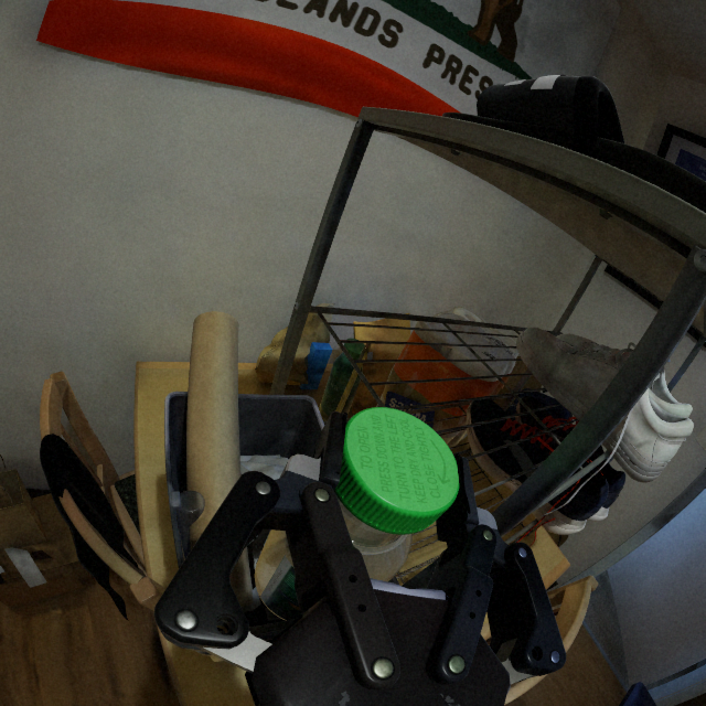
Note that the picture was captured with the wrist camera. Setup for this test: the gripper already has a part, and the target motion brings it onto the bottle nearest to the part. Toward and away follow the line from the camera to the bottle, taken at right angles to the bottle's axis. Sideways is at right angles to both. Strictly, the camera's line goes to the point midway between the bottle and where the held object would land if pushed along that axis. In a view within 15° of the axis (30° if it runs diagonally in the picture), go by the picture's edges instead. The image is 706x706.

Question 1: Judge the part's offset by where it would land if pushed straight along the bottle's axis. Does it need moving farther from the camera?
Yes.
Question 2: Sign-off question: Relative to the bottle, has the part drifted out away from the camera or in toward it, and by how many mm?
In toward the camera, 2.2 mm
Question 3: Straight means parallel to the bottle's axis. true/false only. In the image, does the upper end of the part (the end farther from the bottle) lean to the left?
false
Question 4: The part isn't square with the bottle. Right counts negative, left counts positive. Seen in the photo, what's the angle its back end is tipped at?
-4°
